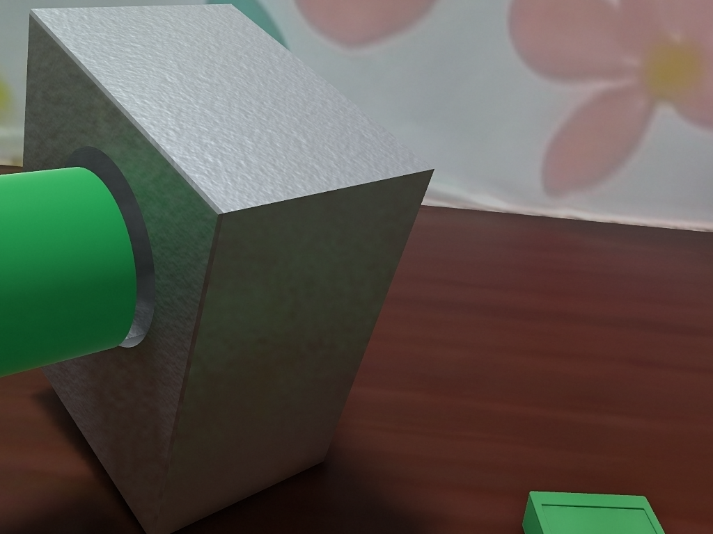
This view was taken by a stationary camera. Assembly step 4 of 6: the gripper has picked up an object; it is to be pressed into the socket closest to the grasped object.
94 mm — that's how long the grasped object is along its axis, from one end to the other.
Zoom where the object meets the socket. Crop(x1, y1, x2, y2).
crop(0, 50, 410, 460)
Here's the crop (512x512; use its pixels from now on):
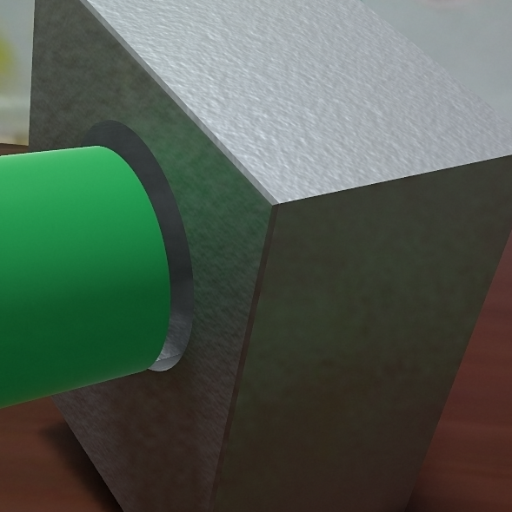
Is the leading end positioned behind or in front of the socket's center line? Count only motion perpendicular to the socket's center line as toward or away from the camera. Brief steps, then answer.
Leading end at (112,260), socket at (129,247)
Gap along the axis ≈ 3.3 mm
Pushed straight in, it lands at (129,257)
Its miss has a component of 2.2 px away from the viewer
Scale that way ≈ 2.24 px/mm
Offset = 2.2 / 2.24 = 1.0 mm
So: behind
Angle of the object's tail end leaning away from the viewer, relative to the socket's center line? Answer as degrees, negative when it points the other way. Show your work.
Leading end at (112,260)
10 mm back along its center line: (59,270)
If it were straight, that would be at (59,272)
The difference has a component of 0.7 px toward the viewer
At about 2.03 px/mm, that's 0.7 / 2.03 = 0.3 mm
Its tail end leans asin(0.3 / 10) = 2° that way, so its leading end points away from the viewer
So: -2
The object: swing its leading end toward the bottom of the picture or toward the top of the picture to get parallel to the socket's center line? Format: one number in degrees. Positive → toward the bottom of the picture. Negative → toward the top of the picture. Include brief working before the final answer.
Leading end at (112,260)
10 mm back along its center line: (59,270)
If it were straight, that would be at (59,272)
The difference has a component of 2.2 px toward the top of the picture
At about 5.67 px/mm, that's 2.2 / 5.67 = 0.4 mm
Its tail end leans asin(0.4 / 10) = 2° that way, so its leading end points toward the bottom of the picture
So: -2
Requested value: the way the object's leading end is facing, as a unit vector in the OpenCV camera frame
[0.73, -0.18, 0.66]
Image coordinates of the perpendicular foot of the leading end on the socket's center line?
(112,251)
